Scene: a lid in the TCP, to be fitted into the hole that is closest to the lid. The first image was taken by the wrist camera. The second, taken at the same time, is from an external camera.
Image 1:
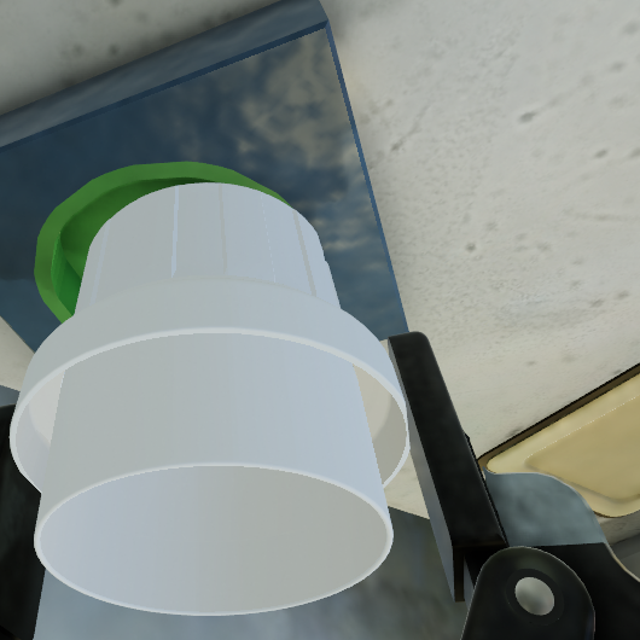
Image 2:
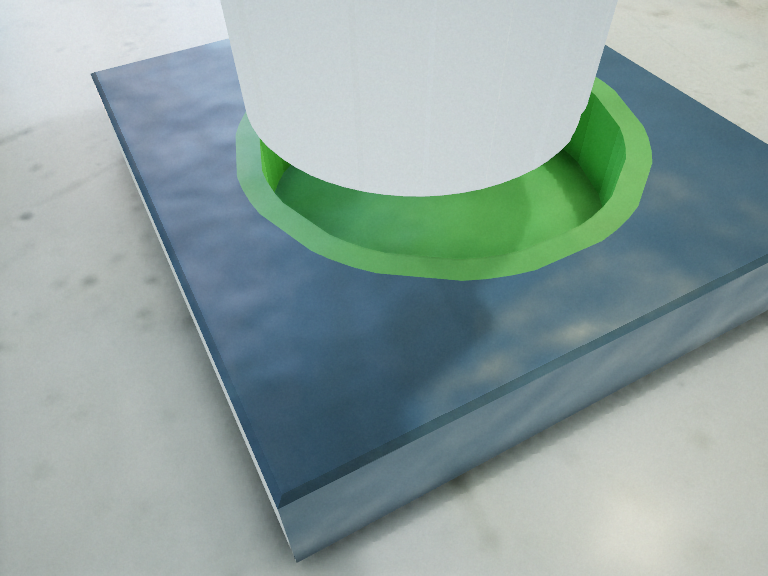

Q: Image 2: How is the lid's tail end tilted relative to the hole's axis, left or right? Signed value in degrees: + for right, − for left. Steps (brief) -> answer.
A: Leading end at x=413, y=92
10 mm back along its center line: x=415, y=37
If it were straight, that would be at x=414, y=37
The difference has a component of 0.3 px right
At about 6.13 px/mm, that's 0.3 / 6.13 = 0.0 mm
Its tail end leans asin(0.0 / 10) = 0° that way
=> 0

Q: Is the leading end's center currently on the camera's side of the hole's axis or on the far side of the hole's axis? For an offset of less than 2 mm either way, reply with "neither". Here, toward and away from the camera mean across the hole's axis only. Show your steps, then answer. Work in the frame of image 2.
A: Image 2: leading end at x=413, y=92, hole at x=439, y=130
Image 1: leading end at x=205, y=277, hole at x=175, y=278
Let g be the gap along the axis, d the offset away from image 2's camera, and s the offset to the right in image 2
s ≈ -4.6 mm
In image 2 it looks 6.4 mm out along the axis: 0.83 g + 0.56 d + 0.01 s = 6.4
In image 1 it looks 7.5 mm across the axis (right is positive): 0.99 d - 0.15 s = 7.5
Solving: g = 3.1 mm, d = 6.9 mm
=> far side

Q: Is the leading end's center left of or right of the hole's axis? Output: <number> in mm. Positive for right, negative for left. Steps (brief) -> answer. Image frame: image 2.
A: Leading end at x=413, y=92, hole at x=439, y=130
Gap along the axis ≈ 3.1 mm
Pushed straight in, it lands at x=413, y=107
Its miss has a component of 26.3 px left
Scale that way ≈ 5.72 px/mm
Offset = 26.3 / 5.72 = 4.6 mm
=> -4.6

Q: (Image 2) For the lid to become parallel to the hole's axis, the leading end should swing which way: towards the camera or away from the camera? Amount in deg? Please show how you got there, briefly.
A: If it were straight, the lid would be seen about 59° from end-on
It's seen about 58° from end-on
Its tail end leans 59 - 58 = 1° towards the camera, so its leading end points away from the camera
=> towards, 1°

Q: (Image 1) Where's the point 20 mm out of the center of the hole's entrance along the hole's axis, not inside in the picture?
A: x=174, y=340

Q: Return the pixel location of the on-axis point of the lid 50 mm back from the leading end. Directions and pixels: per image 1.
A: x=211, y=469

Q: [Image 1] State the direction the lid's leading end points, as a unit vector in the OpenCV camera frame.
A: [-0.01, -0.66, 0.75]

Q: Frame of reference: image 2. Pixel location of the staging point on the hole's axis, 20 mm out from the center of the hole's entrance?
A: x=445, y=14

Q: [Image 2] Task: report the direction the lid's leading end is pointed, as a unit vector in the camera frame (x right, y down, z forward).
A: [0.01, 0.66, 0.75]

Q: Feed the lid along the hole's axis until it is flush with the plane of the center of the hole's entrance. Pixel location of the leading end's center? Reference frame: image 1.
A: x=205, y=268

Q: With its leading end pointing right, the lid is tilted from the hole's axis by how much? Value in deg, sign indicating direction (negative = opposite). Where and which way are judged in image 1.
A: 1
